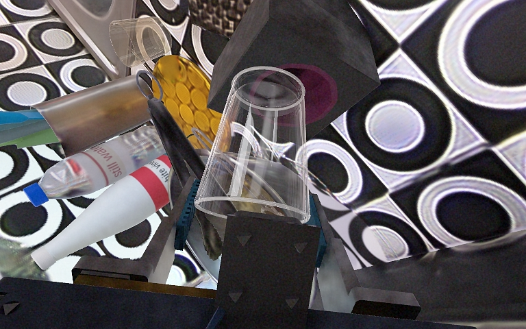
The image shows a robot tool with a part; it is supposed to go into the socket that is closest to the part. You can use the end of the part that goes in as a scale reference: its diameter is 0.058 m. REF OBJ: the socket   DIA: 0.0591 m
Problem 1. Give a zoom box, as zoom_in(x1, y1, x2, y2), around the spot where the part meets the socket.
zoom_in(140, 0, 440, 300)
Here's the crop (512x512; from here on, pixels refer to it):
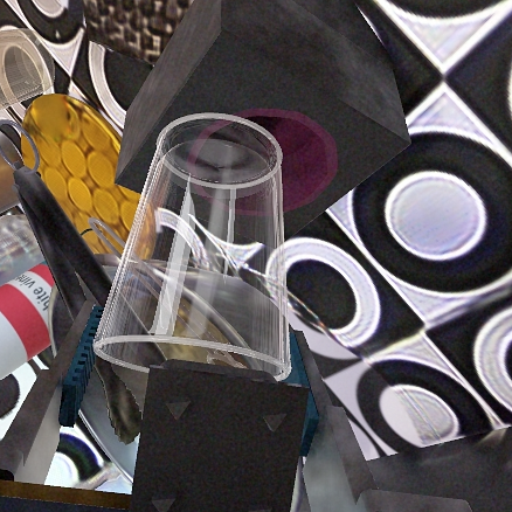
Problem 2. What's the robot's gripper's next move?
Swing the part's back end 6° right and 12° to the near side, pivoting on its leading end. Shift the part 18.1 mm right and 16.3 mm to the far side. Then slide it straight in.
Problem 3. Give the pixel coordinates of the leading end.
x=219, y=153
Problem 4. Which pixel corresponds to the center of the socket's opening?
x=261, y=168
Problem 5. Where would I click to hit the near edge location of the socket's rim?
x=263, y=114
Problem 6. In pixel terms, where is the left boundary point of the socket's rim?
x=194, y=170
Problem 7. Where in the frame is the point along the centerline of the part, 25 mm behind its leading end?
x=212, y=206
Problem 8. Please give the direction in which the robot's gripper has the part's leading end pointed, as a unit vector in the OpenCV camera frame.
[0.12, -0.93, 0.34]
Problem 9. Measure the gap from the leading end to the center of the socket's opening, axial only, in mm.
6.5
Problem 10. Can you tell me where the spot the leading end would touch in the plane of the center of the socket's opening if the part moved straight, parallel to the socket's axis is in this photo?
x=219, y=141
